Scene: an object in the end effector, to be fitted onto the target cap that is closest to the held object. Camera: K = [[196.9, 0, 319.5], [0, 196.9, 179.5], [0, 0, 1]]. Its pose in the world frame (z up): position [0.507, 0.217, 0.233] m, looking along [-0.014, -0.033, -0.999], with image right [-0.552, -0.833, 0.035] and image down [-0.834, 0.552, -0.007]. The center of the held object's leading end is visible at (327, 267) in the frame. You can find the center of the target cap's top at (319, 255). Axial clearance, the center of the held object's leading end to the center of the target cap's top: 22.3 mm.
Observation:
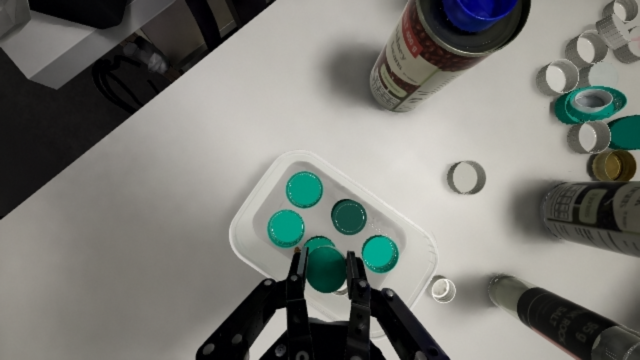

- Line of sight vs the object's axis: 13.2°
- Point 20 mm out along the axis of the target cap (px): (319, 263)
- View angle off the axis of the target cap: 20.8°
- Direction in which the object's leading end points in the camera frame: [0.19, 0.24, 0.95]
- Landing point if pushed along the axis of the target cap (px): (325, 258)
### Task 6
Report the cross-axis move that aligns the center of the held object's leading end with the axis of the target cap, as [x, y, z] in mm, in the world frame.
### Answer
[6.5, 4.2, 0.0]
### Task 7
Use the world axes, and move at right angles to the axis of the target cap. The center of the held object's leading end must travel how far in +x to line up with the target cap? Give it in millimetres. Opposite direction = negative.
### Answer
6.5
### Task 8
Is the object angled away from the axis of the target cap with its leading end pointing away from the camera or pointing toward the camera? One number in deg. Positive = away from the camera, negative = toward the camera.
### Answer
15.2
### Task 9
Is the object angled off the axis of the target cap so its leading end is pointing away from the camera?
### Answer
Yes
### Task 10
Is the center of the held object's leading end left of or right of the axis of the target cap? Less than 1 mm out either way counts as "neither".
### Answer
Right
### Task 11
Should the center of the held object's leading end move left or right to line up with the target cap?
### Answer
Left
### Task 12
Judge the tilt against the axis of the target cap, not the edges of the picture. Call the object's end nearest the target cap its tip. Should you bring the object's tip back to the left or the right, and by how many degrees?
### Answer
The left, 10.9°
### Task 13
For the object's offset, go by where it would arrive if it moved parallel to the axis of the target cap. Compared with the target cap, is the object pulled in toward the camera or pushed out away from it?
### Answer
Pushed out
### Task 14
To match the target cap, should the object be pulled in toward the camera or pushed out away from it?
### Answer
Pulled in
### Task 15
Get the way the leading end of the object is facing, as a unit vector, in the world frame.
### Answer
[-0.31, -0.05, -0.95]
